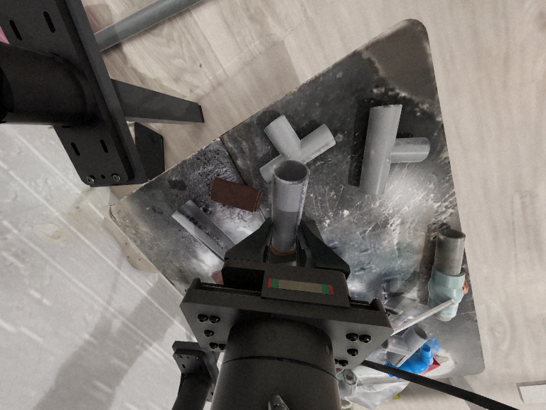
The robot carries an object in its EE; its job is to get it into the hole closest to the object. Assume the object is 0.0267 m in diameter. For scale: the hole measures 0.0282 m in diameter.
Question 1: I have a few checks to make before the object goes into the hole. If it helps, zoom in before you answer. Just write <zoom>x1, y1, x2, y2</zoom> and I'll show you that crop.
<zoom>200, 150, 340, 290</zoom>
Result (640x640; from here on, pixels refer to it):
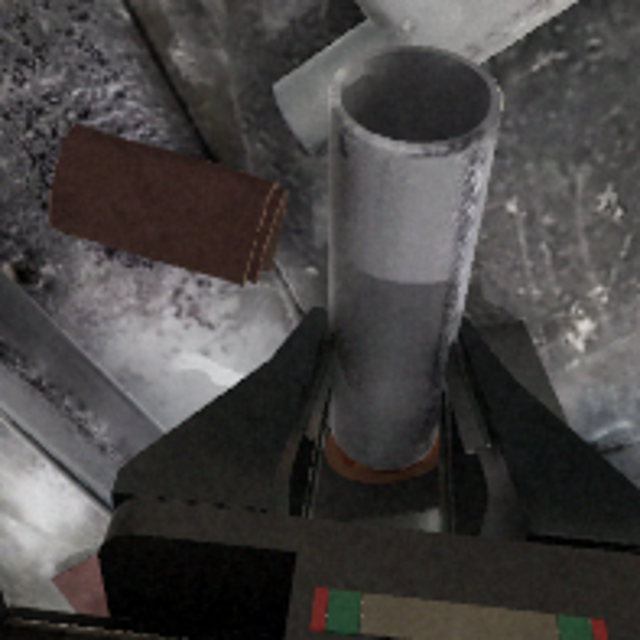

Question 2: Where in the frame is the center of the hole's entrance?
(391, 437)

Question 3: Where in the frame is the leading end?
(384, 420)

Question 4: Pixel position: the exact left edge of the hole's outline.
(337, 449)

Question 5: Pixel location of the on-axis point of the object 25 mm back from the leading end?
(390, 361)

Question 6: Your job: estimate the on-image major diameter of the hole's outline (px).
112 px

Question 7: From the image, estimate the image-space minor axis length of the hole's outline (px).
66 px

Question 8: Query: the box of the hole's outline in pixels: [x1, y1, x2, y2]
[337, 405, 447, 473]

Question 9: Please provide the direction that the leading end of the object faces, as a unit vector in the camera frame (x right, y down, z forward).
[0.00, 0.67, 0.74]

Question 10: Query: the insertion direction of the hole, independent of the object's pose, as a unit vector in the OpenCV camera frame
[0.21, 0.91, 0.36]

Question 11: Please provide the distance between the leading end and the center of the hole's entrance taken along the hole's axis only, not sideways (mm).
8.6 mm

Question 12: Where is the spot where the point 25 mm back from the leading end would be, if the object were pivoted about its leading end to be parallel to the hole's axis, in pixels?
(364, 330)

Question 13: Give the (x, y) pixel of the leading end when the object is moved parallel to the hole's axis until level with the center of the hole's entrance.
(390, 449)

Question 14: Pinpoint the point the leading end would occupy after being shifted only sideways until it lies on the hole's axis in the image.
(385, 408)

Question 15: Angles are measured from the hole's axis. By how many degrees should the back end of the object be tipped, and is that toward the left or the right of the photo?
9°, toward the left.

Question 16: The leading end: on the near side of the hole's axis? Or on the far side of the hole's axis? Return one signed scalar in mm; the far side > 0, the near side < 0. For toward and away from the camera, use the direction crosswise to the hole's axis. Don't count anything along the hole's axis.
-4.7

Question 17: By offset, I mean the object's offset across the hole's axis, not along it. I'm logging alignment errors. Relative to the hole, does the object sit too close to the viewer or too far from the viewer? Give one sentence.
It sits too close to the viewer.

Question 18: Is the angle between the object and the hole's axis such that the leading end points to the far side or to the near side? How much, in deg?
far side, 27°

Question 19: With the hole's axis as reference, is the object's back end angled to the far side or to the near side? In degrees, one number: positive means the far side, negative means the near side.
-27
